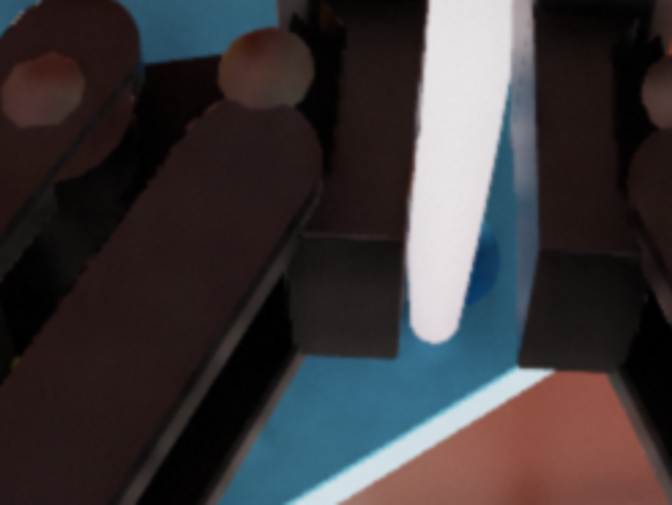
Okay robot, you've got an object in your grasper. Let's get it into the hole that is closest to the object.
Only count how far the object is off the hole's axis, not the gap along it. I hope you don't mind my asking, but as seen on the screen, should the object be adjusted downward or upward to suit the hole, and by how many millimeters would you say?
Upward, 6 mm
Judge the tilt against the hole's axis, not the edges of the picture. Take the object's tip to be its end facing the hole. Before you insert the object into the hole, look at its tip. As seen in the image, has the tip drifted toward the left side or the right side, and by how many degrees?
The right side, 19.7 degrees
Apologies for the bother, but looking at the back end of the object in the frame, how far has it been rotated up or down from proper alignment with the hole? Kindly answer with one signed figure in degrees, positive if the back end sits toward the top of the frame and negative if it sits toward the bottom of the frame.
+1.7°
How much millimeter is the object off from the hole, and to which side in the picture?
2 mm to the left
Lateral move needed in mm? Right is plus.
2 mm
